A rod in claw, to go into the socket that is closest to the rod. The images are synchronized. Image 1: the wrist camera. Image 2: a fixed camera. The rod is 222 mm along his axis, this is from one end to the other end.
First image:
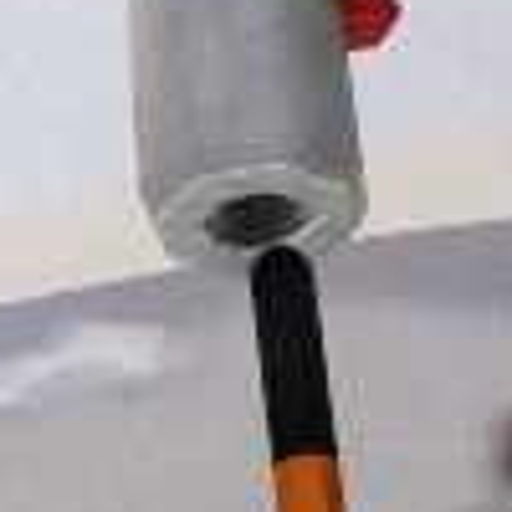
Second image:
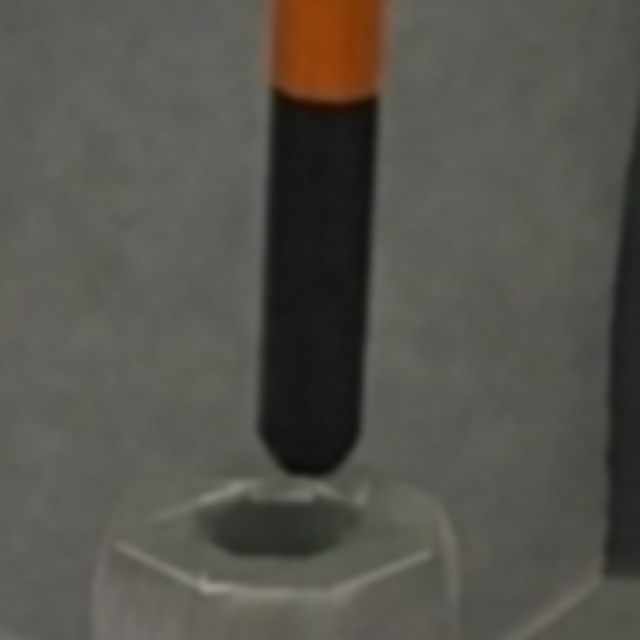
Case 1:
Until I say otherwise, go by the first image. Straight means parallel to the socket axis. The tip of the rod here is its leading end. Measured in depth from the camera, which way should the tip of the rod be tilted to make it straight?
Away from the camera
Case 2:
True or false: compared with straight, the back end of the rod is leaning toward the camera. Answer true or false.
false
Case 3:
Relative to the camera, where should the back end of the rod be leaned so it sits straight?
Toward the camera
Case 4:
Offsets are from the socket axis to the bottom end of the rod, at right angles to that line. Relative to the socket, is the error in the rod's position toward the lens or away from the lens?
Away from the lens
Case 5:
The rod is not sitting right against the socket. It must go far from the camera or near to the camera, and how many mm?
Near to the camera, by 2 mm.
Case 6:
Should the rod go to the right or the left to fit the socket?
It should go to the left.
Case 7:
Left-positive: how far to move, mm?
2 mm
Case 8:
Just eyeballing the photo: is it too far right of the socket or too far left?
It's too far right.
